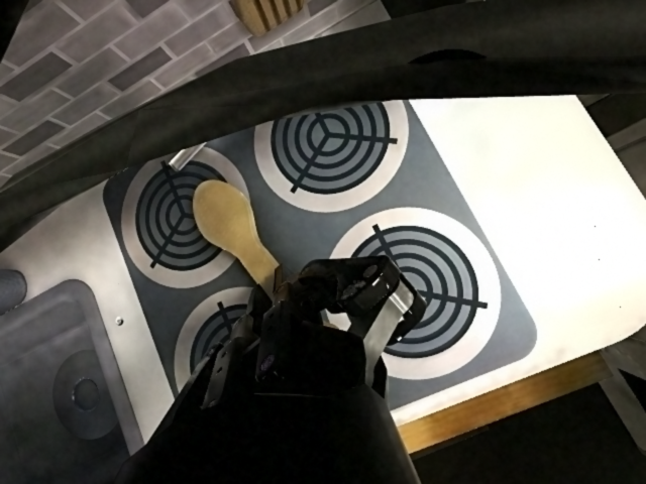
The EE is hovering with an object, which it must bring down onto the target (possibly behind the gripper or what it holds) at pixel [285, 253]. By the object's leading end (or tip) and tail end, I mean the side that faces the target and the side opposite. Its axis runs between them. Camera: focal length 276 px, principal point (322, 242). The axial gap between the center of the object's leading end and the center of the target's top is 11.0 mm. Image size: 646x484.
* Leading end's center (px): (264, 270)
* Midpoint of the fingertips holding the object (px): (277, 285)
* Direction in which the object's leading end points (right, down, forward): [0.18, 0.06, 0.98]
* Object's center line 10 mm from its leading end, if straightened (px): (258, 271)
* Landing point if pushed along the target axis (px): (269, 270)

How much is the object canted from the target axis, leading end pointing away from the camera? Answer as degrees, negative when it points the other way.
-0.2

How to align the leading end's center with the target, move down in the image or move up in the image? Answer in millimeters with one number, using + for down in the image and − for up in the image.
-13

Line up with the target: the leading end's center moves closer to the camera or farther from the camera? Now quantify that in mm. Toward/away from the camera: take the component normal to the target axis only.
Closer, 13 mm
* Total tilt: 0.7 degrees
